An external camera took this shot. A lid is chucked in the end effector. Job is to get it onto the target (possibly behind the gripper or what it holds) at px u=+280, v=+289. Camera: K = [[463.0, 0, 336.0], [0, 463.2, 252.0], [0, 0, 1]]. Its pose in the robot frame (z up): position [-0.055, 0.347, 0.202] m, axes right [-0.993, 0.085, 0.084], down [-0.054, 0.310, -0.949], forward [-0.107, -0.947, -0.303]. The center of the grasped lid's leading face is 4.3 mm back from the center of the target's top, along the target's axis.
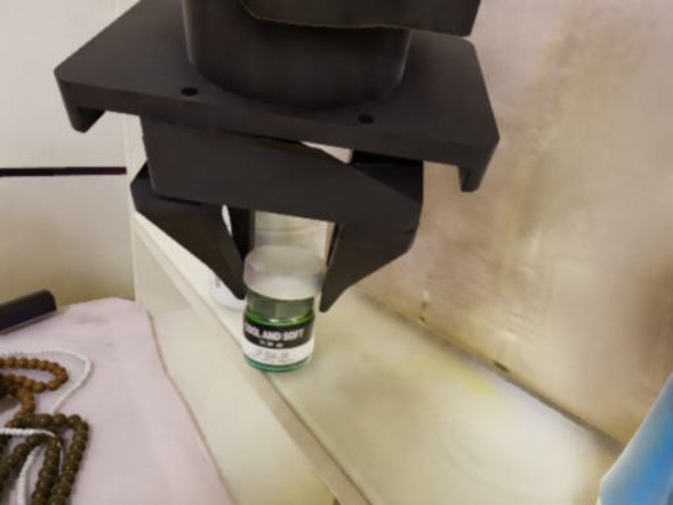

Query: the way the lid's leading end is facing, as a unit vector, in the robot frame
[0.05, -0.08, -1.00]

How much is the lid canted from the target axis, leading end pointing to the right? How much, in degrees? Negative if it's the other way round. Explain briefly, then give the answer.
Leading end at (284, 280)
10 mm back along its center line: (287, 258)
If it were straight, that would be at (285, 257)
The difference has a component of 1.3 px to the right
At about 2.56 px/mm, that's 1.3 / 2.56 = 0.5 mm
Its upper end leans asin(0.5 / 10) = 3° that way, so its leading end points to the left
Final answer: -3

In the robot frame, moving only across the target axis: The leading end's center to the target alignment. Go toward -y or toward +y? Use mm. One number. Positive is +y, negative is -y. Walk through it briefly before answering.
Move to the right ≈ -1.3 mm, along [-1.00, -0.01, 0.00]
Move away from the viewer ≈ 1.3 mm, along [0.01, -1.00, 0.00]
y: -1.3 × -0.01 + 1.3 × -1.0 = -1.3 mm
Final answer: -1.3

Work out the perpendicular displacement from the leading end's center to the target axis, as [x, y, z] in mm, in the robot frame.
[1.3, -1.3, 0.0]

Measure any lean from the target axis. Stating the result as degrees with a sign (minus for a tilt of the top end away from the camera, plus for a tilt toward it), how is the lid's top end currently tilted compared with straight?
+5°

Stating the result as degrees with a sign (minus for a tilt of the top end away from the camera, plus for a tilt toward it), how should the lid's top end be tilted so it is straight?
-5°

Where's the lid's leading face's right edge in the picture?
(324, 284)

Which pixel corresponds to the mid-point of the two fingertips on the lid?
(284, 293)

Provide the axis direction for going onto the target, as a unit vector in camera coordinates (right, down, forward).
[-0.08, 0.95, 0.30]

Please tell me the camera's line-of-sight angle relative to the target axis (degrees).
67 deg

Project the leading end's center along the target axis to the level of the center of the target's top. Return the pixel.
(284, 290)
